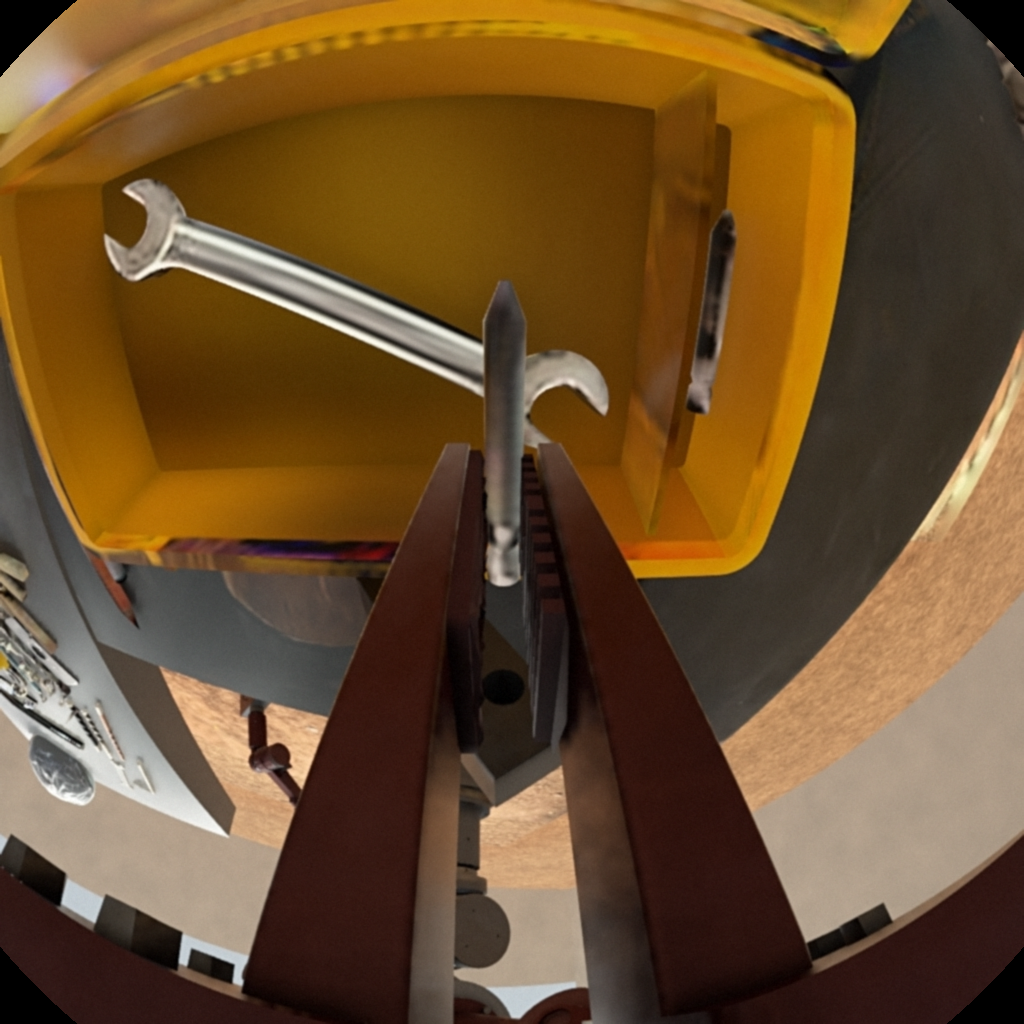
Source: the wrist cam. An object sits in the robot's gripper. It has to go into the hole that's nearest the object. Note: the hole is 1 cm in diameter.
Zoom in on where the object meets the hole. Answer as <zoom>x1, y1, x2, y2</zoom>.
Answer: <zoom>280, 370, 690, 780</zoom>
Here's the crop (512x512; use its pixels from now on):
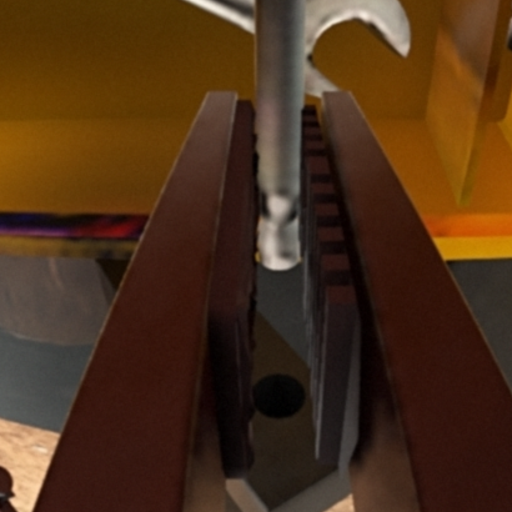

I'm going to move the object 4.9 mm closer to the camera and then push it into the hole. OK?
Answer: No. Swing the object's back end 3° closer to the camera, pivoting on its leading end. Then make that move, and push it straight in.

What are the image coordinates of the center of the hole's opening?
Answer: (278, 395)

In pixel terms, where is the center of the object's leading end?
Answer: (279, 258)

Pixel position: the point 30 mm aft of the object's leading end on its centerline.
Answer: (280, 72)

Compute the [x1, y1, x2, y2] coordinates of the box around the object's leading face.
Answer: [258, 245, 299, 271]

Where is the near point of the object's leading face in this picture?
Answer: (279, 271)

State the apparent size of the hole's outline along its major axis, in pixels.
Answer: 54 px

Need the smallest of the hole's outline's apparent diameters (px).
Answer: 44 px

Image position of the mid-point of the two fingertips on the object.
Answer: (279, 167)

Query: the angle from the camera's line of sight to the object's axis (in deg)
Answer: 51°

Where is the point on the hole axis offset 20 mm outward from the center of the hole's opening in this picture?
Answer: (278, 326)

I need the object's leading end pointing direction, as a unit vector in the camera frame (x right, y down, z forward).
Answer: [-0.01, 0.85, 0.52]

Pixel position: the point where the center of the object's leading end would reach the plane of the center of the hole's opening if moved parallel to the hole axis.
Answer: (278, 374)

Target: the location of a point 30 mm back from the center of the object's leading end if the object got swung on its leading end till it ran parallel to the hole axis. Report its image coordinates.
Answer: (280, 77)
